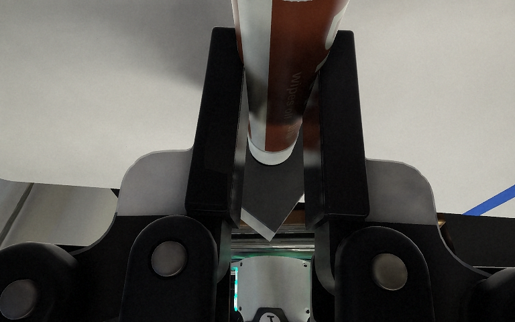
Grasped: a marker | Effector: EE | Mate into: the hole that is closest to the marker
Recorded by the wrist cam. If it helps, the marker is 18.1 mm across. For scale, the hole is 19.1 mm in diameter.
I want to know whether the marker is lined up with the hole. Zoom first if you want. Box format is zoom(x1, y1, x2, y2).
zoom(160, 0, 370, 210)
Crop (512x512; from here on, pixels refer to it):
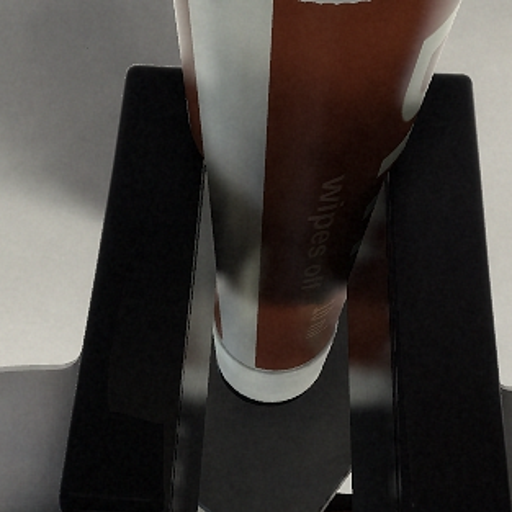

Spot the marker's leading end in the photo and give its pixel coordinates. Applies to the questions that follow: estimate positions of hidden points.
(270, 350)

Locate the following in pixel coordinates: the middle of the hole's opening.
(268, 357)

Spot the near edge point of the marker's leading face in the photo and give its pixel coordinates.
(264, 402)

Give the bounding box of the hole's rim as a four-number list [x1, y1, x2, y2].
[216, 311, 319, 406]

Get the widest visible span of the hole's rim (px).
104 px

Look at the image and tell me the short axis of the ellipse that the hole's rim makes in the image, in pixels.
95 px

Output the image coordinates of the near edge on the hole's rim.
(262, 406)

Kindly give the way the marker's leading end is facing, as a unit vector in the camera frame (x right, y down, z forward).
[0.01, 0.24, 0.97]

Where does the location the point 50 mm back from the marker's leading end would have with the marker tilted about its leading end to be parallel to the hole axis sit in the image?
(293, 144)

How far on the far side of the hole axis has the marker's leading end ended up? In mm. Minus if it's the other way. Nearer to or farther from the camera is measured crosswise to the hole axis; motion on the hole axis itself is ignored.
-3.6

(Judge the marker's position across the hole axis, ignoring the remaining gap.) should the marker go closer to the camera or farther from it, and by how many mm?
farther from the camera, 3.6 mm

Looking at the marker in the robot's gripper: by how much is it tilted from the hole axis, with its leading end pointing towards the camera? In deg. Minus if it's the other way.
-6

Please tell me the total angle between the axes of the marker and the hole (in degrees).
6 deg
